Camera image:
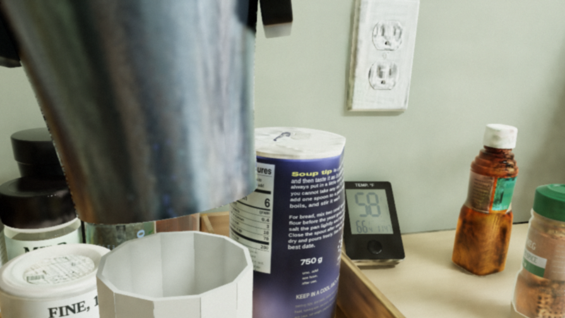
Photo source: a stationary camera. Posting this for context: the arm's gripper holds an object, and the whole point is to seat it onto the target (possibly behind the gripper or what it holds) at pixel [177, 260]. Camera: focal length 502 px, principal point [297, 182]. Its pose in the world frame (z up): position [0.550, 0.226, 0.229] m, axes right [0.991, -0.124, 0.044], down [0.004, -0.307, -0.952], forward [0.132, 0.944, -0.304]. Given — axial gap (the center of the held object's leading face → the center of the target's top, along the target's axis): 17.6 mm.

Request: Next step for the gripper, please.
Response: Tilt the object's upper end 8 deg to the right and 7 deg toward the viewer, pivoting on its leading end. Move the object 1 mm to the right and 3 mm toward the viewer. Then push it straight on.
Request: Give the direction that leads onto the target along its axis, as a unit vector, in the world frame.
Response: [0.00, 0.00, -1.00]
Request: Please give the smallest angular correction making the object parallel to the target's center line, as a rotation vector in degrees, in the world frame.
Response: [6, 9, 0]
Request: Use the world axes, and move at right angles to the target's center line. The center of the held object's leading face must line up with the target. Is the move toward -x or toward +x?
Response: +x
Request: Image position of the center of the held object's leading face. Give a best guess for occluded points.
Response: [170, 197]
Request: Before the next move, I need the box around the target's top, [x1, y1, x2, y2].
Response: [96, 230, 252, 300]
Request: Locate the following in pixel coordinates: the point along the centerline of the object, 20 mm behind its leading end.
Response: [157, 123]
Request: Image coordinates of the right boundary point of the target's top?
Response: [252, 255]
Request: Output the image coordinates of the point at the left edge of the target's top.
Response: [96, 266]
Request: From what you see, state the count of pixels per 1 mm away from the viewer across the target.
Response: 1.6
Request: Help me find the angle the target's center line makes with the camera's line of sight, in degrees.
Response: 64
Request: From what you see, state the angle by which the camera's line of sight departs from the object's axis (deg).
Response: 78
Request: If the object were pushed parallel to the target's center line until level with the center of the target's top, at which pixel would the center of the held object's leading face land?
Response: [172, 256]
